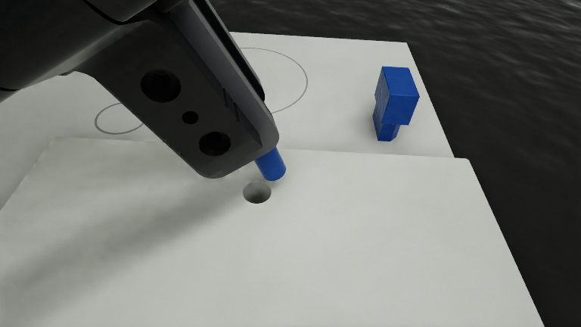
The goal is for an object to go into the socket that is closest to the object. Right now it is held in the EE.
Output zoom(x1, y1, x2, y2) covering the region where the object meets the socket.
zoom(210, 120, 320, 230)
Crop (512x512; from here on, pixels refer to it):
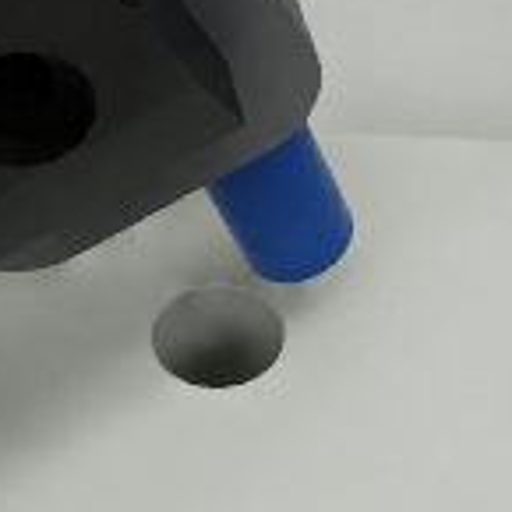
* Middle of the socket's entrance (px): (218, 332)
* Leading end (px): (300, 239)
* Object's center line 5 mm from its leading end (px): (277, 195)
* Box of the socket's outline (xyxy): [152, 283, 282, 384]
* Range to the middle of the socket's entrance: 11.2 cm
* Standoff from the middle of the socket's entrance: 5.3 mm
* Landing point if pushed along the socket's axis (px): (299, 289)
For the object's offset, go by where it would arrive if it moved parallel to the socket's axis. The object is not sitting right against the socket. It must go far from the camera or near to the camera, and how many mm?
Near to the camera, by 3.8 mm.
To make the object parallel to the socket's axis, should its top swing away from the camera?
Yes
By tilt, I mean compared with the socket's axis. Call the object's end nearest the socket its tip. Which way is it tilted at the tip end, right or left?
right
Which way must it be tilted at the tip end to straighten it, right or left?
left
